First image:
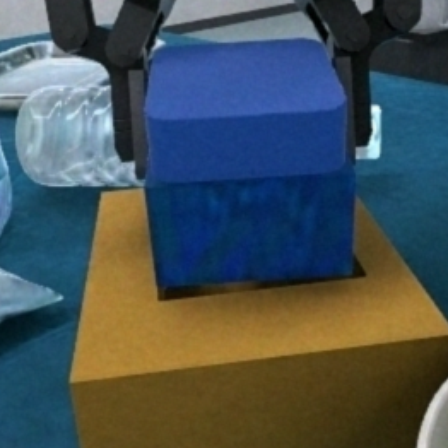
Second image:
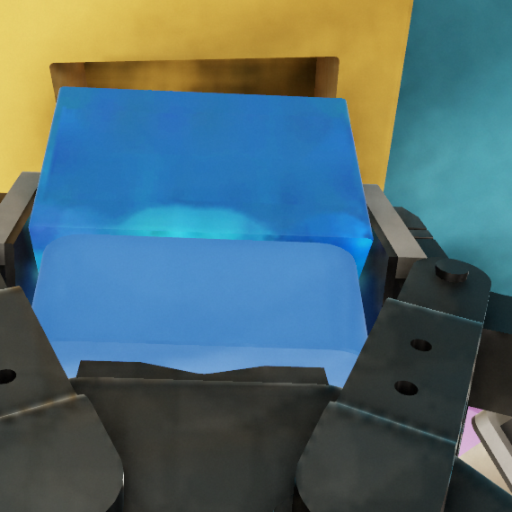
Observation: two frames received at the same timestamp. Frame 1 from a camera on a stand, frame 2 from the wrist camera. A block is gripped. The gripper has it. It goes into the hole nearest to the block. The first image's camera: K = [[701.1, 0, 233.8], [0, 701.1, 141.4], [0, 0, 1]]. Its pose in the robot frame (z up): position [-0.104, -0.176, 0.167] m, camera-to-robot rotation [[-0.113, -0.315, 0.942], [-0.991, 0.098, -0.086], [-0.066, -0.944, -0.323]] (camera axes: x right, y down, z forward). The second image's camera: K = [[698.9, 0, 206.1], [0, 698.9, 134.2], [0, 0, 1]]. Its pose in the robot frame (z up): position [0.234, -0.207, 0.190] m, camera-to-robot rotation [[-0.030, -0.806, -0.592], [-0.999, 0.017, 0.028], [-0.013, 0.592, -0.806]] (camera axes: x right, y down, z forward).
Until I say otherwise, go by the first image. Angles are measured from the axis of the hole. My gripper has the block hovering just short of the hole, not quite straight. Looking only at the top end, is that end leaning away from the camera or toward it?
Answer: Toward the camera.
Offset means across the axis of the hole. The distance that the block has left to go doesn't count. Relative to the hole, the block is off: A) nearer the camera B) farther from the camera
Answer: B
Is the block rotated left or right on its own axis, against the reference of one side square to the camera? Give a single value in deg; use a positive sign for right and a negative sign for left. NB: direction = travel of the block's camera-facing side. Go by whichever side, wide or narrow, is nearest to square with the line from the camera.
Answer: 2
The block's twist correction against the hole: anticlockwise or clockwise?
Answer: The twist correction is anticlockwise.
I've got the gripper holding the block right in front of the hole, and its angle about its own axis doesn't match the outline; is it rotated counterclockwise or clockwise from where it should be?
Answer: It's rotated 5° clockwise from where it should be.
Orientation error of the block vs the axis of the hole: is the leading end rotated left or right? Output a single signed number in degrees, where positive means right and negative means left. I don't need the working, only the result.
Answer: -1
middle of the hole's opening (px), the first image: (249, 241)
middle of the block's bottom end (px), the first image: (248, 223)
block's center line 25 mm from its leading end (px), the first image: (245, 163)
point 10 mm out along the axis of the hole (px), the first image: (248, 215)
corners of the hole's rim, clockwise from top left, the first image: (155, 212), (319, 195), (367, 276), (157, 301)
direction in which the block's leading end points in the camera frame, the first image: [0.05, 0.88, 0.48]
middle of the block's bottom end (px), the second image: (198, 186)
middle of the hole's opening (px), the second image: (199, 173)
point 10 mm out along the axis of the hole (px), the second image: (198, 199)
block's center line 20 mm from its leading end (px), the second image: (196, 253)
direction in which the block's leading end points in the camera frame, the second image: [0.01, -0.72, 0.70]
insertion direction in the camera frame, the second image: [0.01, -0.59, 0.81]
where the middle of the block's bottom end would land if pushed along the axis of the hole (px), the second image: (199, 170)
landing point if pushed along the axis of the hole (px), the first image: (249, 239)
